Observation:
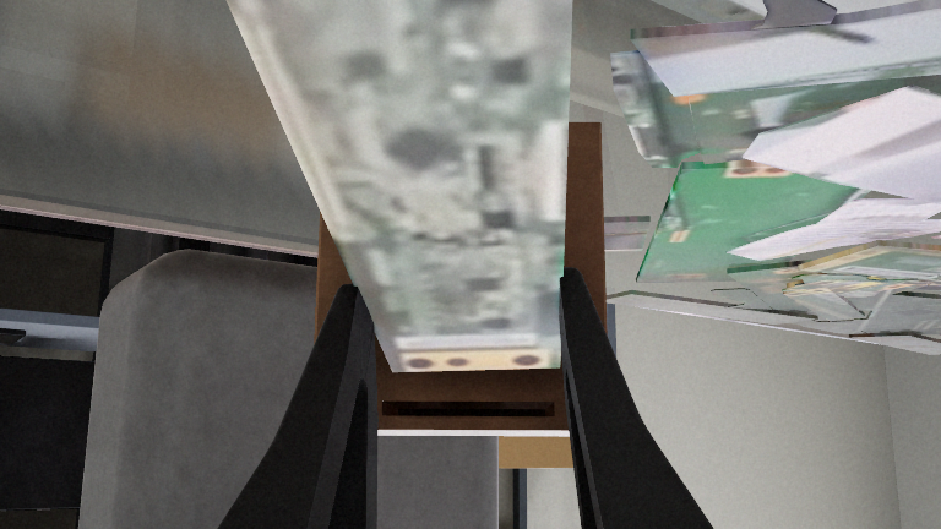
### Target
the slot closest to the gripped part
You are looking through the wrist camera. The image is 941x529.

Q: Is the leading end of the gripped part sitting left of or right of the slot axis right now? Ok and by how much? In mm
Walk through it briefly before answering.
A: Leading end at (475, 365), slot at (468, 408)
Gap along the axis ≈ 2.5 mm
Pushed straight in, it lands at (476, 367)
Its miss has a component of 8.1 px right
Scale that way ≈ 4.88 px/mm
Offset = 8.1 / 4.88 = 1.7 mm
So: Right, 1.7 mm
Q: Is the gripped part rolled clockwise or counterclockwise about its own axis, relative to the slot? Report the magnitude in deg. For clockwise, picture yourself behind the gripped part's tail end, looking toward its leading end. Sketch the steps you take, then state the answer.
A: Across its leading end, its midline runs from (392, 368) to (560, 363)
Matched to the slot, that would run from (392, 366) to (560, 365)
So it's rolled about 1° counterclockwise
So: Counterclockwise, 1°
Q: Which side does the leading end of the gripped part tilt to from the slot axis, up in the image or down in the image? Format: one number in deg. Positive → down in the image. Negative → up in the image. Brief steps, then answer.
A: Leading end at (475, 365)
50 mm back along its center line: (451, 245)
If it were straight, that would be at (469, 331)
The difference has a component of 88.4 px up in the image
At about 6.6 px/mm, that's 88.4 / 6.6 = 13.4 mm
Its tail end leans asin(13.4 / 50) = 16° that way, so its leading end points down in the image
So: 16
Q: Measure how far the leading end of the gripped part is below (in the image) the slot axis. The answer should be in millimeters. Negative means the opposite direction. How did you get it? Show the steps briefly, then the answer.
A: Leading end at (475, 365), slot at (468, 408)
Gap along the axis ≈ 2.5 mm
Pushed straight in, it lands at (476, 367)
Its miss has a component of 41.5 px up in the image
Scale that way ≈ 4.91 px/mm
Offset = 41.5 / 4.91 = 8.5 mm
So: -8.5
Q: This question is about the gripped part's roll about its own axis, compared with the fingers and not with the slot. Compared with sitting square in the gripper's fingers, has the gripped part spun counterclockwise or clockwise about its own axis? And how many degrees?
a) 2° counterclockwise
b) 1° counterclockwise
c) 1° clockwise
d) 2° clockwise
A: d
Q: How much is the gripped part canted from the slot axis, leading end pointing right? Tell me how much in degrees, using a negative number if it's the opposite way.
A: 3
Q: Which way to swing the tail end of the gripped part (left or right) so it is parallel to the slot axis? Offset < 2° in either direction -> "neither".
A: Right
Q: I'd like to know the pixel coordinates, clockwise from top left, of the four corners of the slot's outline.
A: (382, 401), (554, 401), (554, 416), (381, 415)
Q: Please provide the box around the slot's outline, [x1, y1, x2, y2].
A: [381, 401, 554, 416]
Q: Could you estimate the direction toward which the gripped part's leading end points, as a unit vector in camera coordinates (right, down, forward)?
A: [0.08, 0.47, 0.88]
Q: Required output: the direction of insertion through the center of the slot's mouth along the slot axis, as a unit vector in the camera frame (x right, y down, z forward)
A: [0.03, 0.22, 0.98]
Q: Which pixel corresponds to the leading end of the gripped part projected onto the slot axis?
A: (467, 408)
